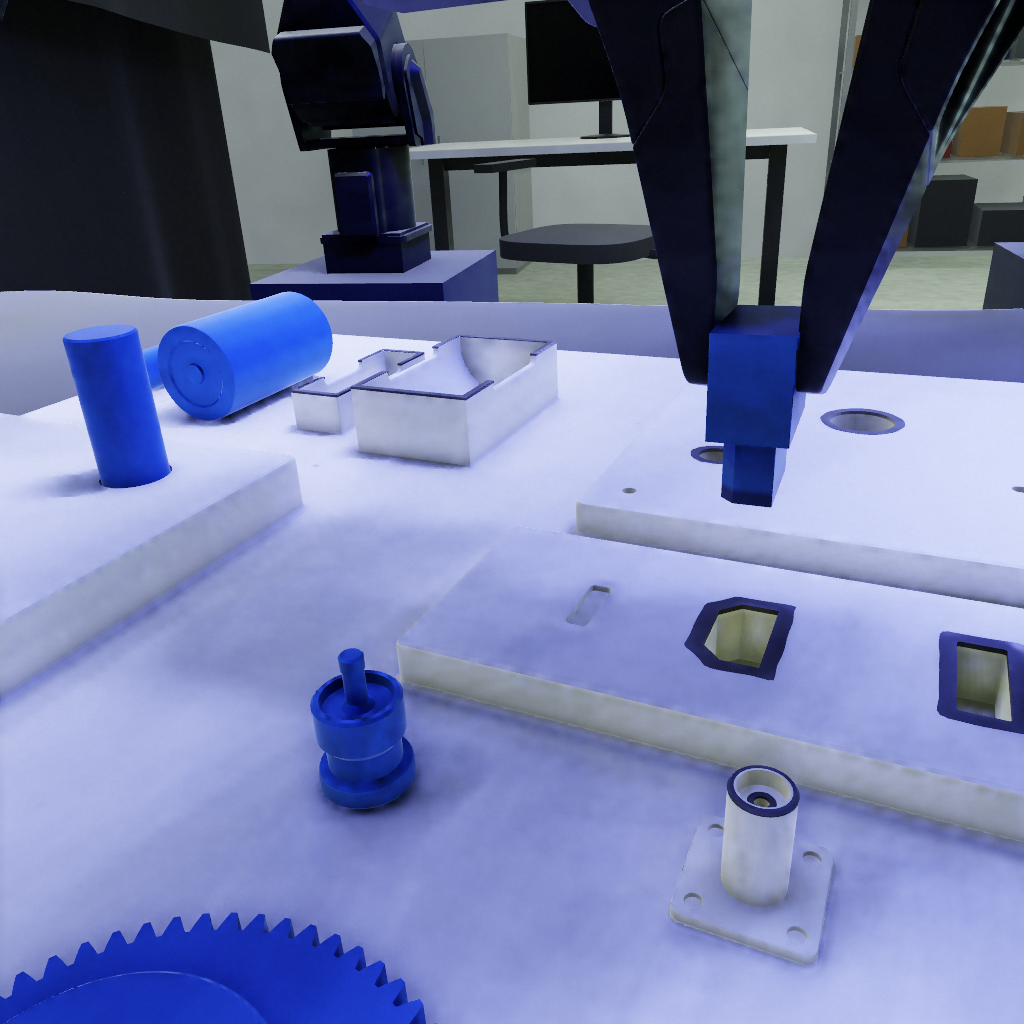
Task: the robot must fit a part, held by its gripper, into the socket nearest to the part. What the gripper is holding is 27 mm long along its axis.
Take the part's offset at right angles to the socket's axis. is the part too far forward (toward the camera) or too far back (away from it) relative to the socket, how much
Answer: too far back, 3 mm
